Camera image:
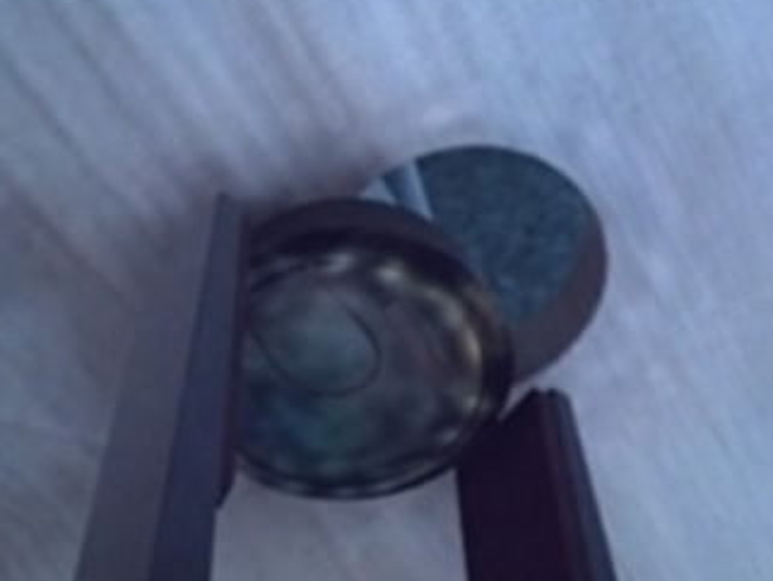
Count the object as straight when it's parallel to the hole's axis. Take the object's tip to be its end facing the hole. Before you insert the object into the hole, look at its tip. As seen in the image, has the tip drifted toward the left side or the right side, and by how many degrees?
The right side, 5 degrees
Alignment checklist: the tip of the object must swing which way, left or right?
left
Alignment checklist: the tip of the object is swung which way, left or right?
right
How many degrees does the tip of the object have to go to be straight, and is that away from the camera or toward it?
3°, away from the camera
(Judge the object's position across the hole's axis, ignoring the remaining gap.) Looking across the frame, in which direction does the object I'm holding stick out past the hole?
To the left.
